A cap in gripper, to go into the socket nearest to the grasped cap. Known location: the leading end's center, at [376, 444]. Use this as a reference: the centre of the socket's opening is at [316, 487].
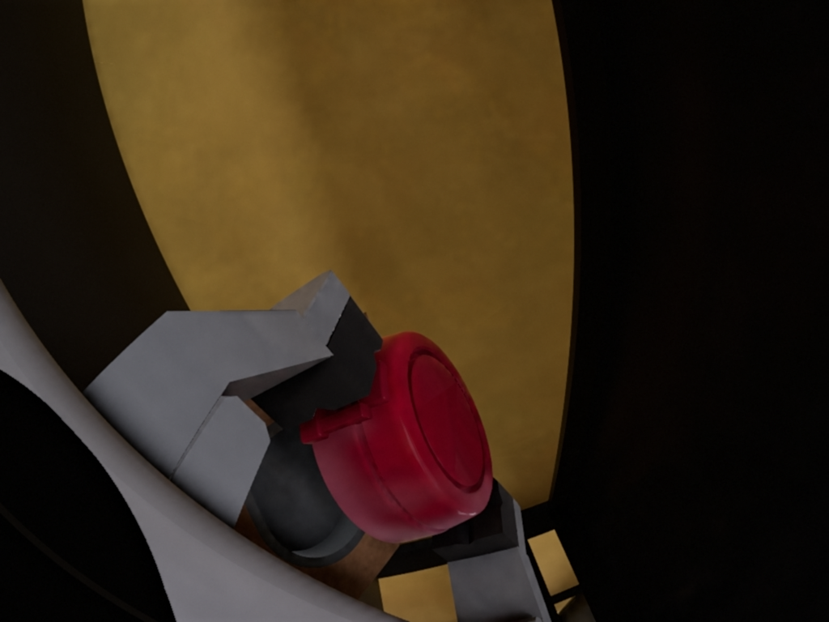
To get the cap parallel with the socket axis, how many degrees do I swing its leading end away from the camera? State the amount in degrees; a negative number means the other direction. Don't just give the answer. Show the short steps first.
Leading end at [376, 444]
10 mm back along its center line: [414, 430]
If it were straight, that would be at [413, 441]
The difference has a component of 3.1 px away from the camera
At about 2.86 px/mm, that's 3.1 / 2.86 = 1.1 mm
Its tail end leans asin(1.1 / 10) = 6° that way, so its leading end points toward the camera
=> +6
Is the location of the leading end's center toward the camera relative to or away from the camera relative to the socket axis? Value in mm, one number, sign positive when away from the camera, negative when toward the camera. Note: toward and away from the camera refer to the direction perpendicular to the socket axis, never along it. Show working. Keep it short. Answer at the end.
Leading end at [376, 444], socket at [316, 487]
Gap along the axis ≈ 37.5 mm
Pushed straight in, it lands at [278, 448]
Its miss has a component of 38.2 px toward the camera
Scale that way ≈ 2.66 px/mm
Offset = 38.2 / 2.66 = 14.4 mm
=> -14.4
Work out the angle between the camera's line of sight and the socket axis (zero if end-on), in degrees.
40°
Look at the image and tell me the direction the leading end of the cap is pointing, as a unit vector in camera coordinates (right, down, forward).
[-0.84, 0.45, 0.32]
